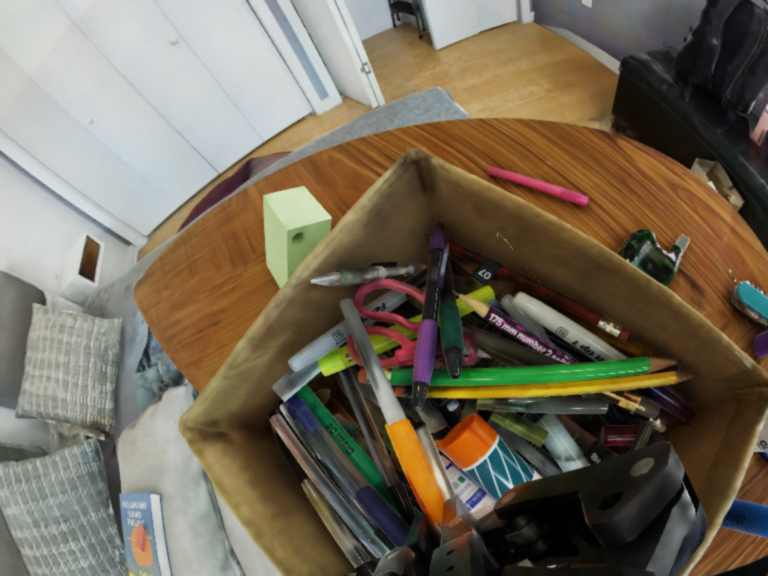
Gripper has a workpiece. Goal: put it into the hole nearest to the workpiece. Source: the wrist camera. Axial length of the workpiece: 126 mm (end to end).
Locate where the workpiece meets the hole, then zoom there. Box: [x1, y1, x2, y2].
[290, 210, 440, 360]
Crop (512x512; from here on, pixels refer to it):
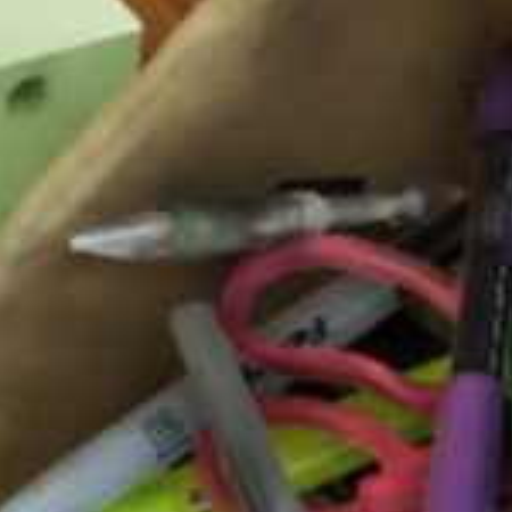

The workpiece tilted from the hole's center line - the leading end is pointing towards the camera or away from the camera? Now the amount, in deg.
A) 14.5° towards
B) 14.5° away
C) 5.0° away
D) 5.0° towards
C

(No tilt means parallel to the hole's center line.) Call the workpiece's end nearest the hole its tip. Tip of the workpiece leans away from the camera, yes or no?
Yes

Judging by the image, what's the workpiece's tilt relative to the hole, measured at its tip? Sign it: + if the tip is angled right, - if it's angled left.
11.8°

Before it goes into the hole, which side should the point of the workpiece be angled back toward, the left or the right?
It should be angled back toward the left.

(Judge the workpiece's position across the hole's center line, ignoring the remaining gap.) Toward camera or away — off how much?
3 mm toward the camera.

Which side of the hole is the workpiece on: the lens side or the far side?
the lens side
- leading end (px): (190, 315)
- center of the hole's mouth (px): (30, 96)
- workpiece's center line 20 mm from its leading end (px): (230, 411)
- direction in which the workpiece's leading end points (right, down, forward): [-0.37, -0.74, 0.56]
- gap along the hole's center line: 66 mm
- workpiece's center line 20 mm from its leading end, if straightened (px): (255, 402)
